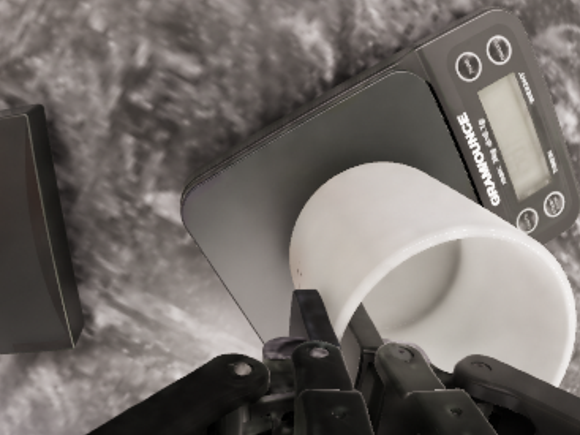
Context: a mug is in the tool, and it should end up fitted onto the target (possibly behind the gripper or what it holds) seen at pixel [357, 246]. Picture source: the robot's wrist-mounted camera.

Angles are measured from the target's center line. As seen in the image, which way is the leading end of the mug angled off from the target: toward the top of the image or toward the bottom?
bottom
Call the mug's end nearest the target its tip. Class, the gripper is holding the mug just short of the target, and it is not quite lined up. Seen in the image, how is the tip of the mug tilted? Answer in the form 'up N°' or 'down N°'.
down 2°
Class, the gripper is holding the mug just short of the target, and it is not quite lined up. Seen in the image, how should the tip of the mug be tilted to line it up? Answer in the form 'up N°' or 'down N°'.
up 2°
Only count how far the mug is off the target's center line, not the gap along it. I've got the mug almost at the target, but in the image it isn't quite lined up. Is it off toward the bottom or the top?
top
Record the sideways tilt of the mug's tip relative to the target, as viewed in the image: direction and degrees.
Right, 3°
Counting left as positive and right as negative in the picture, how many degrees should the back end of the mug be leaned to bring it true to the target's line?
-3°
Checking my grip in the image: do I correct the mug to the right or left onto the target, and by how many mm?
Left, 4 mm
